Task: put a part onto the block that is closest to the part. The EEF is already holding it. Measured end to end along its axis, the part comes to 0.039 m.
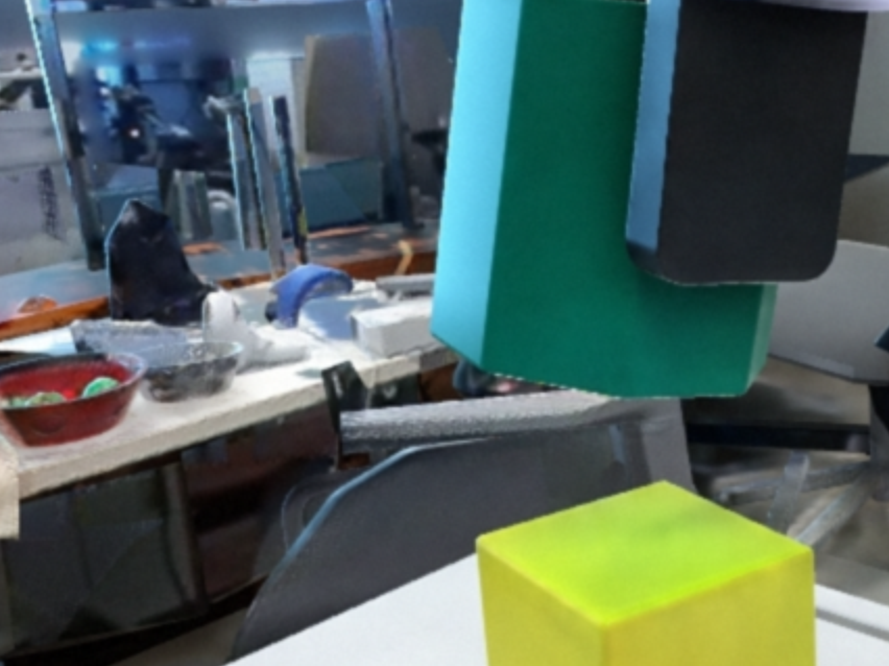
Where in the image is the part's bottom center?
(601, 353)
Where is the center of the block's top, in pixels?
(638, 540)
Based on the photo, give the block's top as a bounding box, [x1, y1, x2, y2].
[470, 476, 819, 625]
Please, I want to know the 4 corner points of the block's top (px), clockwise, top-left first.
(470, 534), (666, 476), (819, 546), (602, 625)
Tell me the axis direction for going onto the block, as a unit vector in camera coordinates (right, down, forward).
[0.07, 0.97, 0.23]
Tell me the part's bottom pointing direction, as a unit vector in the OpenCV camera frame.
[-0.13, 0.97, 0.21]
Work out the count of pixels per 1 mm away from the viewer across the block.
3.4
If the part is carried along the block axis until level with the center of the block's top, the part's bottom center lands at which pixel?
(612, 523)
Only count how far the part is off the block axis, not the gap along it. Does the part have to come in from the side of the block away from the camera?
Yes
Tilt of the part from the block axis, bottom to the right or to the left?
Left
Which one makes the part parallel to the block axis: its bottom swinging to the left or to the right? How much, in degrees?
Right, 11 degrees
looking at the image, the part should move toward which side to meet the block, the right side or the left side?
the right side
